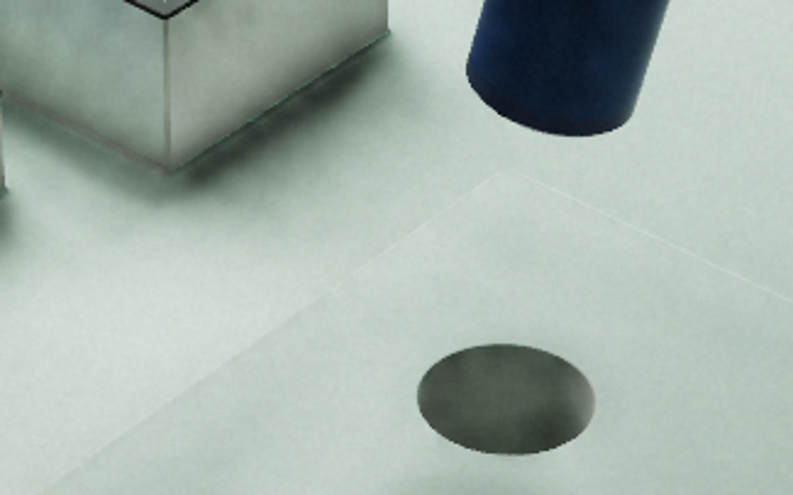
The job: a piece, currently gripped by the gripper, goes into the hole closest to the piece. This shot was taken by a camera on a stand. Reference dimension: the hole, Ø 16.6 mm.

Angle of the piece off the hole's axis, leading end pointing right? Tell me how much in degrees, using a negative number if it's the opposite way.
-11
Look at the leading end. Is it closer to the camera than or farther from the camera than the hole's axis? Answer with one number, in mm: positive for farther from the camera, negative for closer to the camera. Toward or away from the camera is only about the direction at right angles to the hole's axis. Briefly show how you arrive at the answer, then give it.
Leading end at (549, 89), hole at (506, 398)
Gap along the axis ≈ 31.4 mm
Pushed straight in, it lands at (530, 364)
Its miss has a component of 35.1 px farther from the camera
Scale that way ≈ 6.45 px/mm
Offset = 35.1 / 6.45 = 5.4 mm
Answer: 5.4
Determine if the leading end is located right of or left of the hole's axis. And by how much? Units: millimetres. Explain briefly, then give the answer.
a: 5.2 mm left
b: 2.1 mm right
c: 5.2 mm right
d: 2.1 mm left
Leading end at (549, 89), hole at (506, 398)
Gap along the axis ≈ 31.4 mm
Pushed straight in, it lands at (530, 364)
Its miss has a component of 21.8 px right
Scale that way ≈ 10.51 px/mm
Offset = 21.8 / 10.51 = 2.1 mm
Answer: b
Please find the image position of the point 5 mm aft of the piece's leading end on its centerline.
(563, 43)
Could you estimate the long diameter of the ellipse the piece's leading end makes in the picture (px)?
174
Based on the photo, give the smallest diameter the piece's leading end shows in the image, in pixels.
91
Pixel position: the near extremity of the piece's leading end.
(546, 137)
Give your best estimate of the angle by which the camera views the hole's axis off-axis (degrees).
52
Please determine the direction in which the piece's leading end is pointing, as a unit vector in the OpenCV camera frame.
[-0.18, 0.75, 0.63]
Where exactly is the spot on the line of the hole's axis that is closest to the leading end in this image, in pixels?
(523, 122)
